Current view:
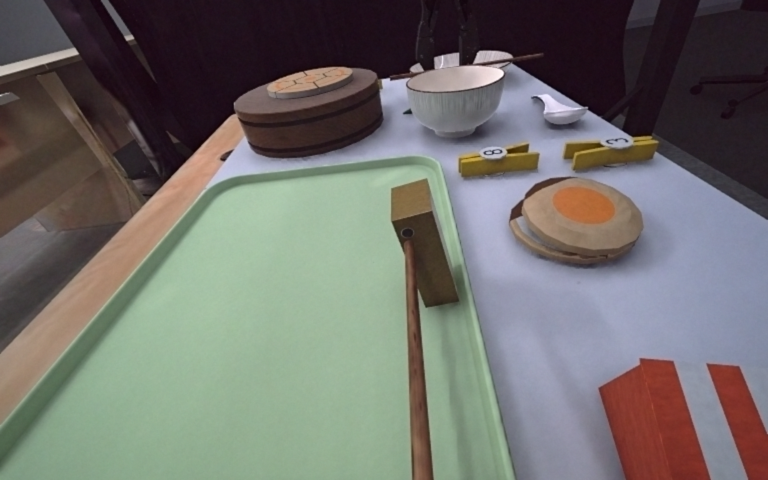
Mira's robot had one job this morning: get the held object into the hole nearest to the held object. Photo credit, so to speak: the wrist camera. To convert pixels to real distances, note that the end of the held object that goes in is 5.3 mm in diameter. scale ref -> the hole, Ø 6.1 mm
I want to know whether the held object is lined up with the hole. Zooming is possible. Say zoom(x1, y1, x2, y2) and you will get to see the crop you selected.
zoom(340, 210, 440, 310)
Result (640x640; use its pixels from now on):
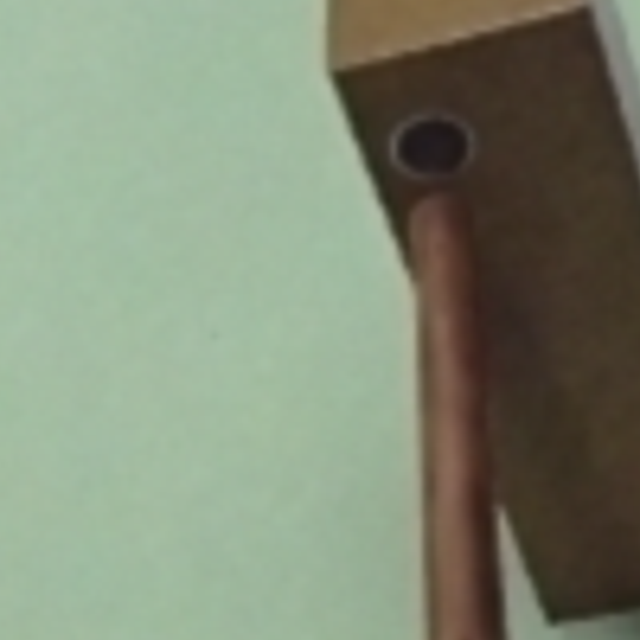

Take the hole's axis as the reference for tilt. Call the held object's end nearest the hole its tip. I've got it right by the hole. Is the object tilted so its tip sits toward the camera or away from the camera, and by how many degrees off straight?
Tip away from the camera, 4°

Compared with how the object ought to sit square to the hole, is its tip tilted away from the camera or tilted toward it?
Away from the camera

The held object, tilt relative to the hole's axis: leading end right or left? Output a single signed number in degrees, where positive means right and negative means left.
0

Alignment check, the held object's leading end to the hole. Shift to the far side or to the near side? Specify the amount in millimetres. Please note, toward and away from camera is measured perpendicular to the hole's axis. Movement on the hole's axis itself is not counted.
near side, 6.0 mm

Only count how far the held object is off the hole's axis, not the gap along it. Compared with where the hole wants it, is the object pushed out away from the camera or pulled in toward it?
Pushed out

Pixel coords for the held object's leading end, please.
[442, 213]

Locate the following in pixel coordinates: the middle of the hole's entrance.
[432, 147]

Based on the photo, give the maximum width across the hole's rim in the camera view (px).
73 px

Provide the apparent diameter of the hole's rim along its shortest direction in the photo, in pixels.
58 px

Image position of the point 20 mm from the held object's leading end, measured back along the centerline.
[451, 365]

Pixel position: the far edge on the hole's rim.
[434, 176]

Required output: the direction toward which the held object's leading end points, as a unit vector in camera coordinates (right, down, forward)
[0.03, -0.57, 0.82]

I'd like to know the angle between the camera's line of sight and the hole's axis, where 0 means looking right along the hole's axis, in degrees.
38°

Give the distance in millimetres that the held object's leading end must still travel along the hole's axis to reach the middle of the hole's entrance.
1.5 mm

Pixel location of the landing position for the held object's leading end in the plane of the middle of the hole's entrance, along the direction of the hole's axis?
[441, 202]

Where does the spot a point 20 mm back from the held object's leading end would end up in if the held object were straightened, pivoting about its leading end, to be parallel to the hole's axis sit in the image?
[451, 378]
